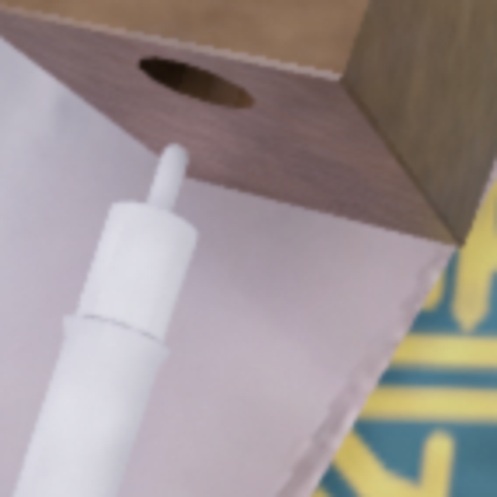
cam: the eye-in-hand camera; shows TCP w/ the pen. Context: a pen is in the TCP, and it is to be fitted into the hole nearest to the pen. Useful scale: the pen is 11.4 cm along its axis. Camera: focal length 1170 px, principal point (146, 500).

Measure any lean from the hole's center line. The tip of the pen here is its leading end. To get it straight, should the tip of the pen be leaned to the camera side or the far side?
Lean it 9° to the camera side.

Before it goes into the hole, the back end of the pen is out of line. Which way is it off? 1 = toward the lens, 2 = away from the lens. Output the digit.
1

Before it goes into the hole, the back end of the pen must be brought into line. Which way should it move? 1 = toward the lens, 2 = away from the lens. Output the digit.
2

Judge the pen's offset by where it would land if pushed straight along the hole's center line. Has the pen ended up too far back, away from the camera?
Yes

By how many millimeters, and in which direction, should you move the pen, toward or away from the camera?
5.0 mm toward the camera

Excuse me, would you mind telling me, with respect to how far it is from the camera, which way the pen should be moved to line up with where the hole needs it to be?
Nearer the camera
